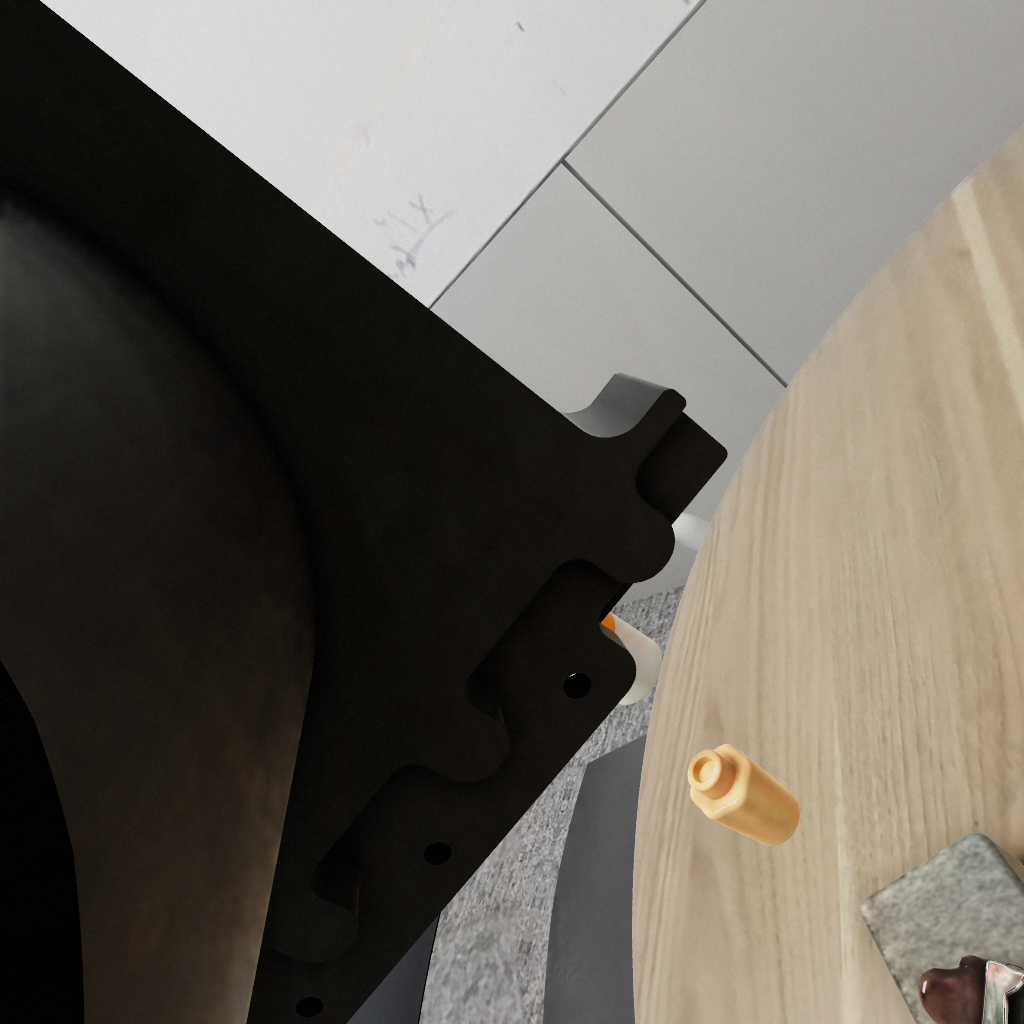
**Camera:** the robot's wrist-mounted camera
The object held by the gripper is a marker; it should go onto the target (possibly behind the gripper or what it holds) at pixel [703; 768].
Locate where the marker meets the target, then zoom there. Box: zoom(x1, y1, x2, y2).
zoom(580, 640, 810, 870)
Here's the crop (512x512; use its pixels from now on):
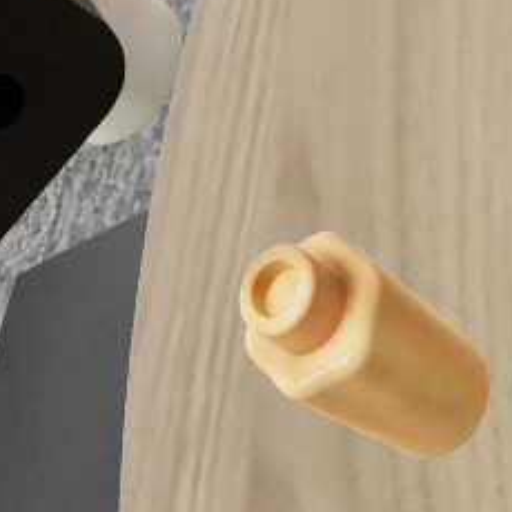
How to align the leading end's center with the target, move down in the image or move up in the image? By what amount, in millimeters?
10.6 mm down
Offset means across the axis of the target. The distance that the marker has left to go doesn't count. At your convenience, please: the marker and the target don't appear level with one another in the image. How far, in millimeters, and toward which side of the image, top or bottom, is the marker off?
Toward the top, 10.6 mm
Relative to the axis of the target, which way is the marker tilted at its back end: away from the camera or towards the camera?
Towards
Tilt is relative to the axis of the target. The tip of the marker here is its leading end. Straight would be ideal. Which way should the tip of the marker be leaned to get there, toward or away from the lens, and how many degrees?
Toward the lens, 3°
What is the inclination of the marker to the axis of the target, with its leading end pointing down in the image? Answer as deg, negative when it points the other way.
-2
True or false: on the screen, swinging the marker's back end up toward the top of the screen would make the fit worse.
False
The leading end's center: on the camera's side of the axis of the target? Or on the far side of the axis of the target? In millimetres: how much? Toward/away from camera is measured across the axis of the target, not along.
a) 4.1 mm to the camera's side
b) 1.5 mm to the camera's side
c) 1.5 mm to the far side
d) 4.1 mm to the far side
d
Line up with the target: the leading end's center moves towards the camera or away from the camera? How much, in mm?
4.1 mm towards
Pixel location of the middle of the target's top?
(274, 287)
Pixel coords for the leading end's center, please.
(122, 70)
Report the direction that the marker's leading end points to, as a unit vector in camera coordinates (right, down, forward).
[0.75, 0.52, 0.40]
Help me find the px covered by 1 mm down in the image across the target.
8.9
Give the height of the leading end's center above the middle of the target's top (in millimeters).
29.9
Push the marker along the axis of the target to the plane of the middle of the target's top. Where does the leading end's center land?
(300, 193)
